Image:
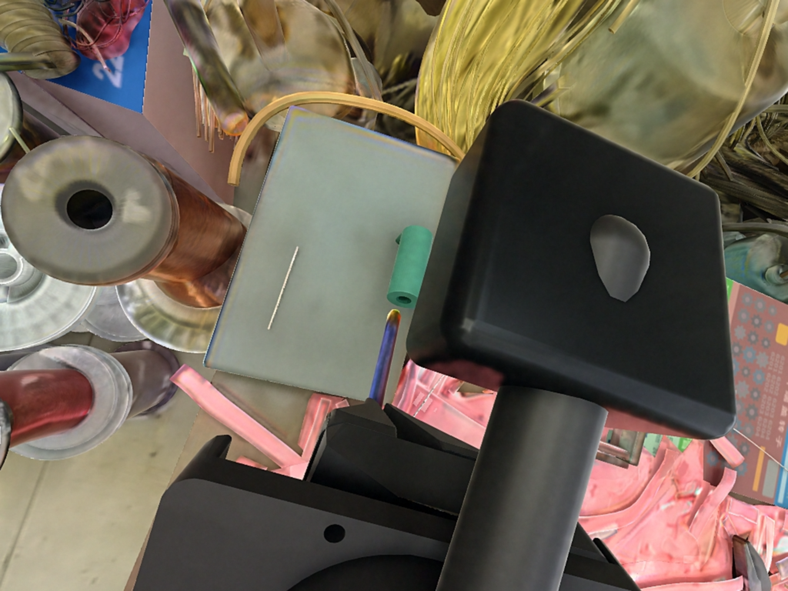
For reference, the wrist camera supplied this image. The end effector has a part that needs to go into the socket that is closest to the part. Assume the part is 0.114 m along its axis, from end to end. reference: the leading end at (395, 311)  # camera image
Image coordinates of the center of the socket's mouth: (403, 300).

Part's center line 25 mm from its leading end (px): (387, 346)
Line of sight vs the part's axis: 58°
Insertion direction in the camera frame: [0.20, -0.87, 0.45]
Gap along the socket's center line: 7.5 mm
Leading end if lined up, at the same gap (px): (401, 310)
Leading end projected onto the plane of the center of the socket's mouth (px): (397, 301)
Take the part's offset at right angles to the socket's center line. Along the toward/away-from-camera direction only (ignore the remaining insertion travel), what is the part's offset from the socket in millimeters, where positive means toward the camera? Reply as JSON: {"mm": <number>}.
{"mm": -3.8}
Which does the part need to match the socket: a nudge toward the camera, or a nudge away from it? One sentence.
It needs a nudge toward the camera.
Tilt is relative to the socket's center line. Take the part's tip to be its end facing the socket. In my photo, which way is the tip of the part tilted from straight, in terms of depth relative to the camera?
Away from the camera
